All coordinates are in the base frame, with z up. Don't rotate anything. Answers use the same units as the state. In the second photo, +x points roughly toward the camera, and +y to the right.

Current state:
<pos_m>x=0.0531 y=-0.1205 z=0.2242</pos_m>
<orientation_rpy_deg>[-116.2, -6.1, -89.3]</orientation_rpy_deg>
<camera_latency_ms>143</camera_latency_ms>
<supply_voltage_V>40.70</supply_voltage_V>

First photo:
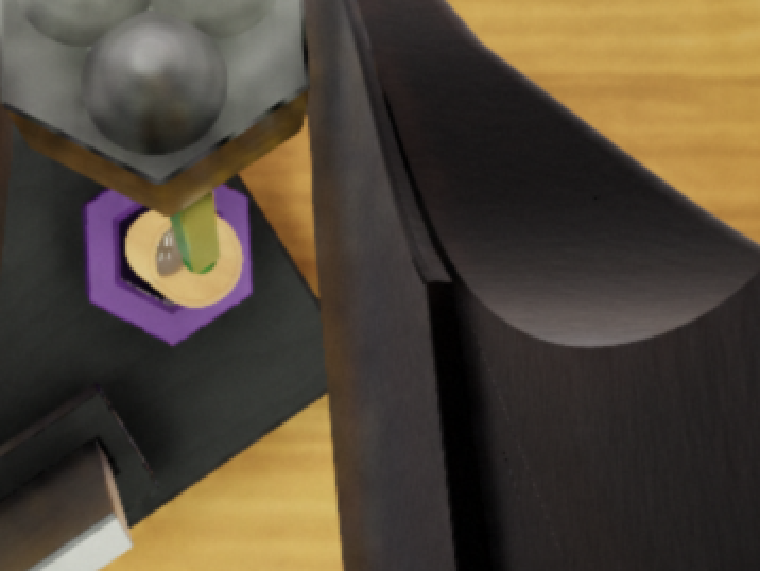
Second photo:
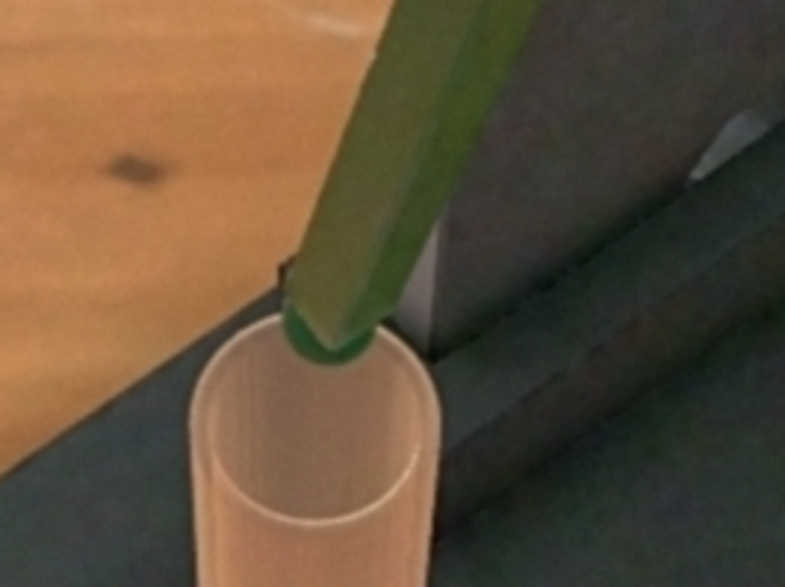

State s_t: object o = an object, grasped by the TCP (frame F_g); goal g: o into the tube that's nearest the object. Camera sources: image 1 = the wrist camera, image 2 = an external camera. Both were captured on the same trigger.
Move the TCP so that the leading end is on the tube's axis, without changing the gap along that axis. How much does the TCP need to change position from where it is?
x=-0.0004 y=-0.0003 z=0.0000
